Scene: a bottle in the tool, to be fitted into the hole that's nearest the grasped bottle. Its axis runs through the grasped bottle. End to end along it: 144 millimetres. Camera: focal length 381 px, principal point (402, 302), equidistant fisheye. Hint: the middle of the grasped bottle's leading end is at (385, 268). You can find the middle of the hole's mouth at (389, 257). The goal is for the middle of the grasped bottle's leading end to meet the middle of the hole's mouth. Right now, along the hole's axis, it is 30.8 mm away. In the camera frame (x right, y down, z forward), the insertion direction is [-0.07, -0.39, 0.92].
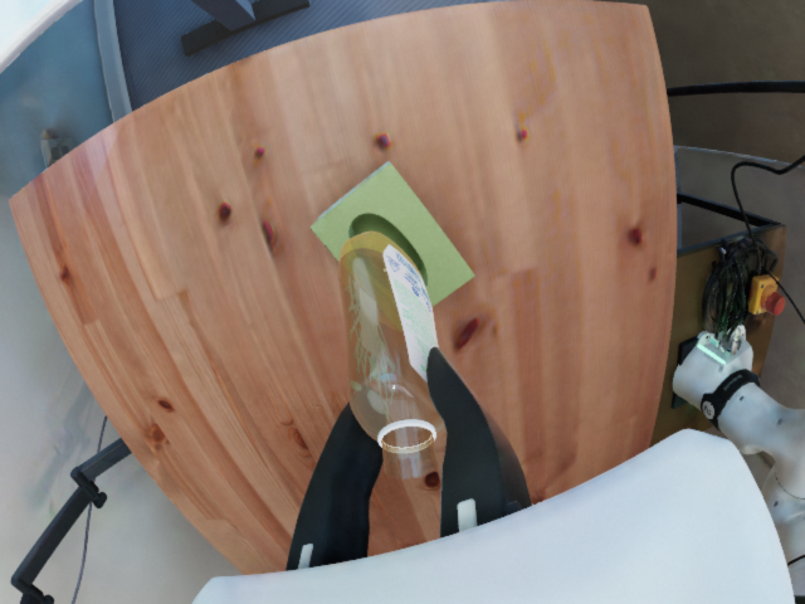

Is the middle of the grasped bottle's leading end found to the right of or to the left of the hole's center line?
left
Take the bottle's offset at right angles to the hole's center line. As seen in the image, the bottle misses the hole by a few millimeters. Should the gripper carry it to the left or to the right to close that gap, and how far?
To the right, 4 mm
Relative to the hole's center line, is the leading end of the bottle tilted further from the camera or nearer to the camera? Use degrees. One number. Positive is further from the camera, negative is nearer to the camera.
-16.0
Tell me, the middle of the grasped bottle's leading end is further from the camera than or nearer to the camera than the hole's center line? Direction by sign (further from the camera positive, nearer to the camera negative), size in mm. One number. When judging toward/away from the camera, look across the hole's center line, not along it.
-2
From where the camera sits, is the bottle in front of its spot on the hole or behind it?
in front
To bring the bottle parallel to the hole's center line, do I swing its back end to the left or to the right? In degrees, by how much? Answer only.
0.4° left
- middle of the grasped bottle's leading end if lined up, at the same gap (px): (390, 269)
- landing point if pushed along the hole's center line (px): (383, 255)
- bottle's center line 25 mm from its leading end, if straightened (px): (386, 280)
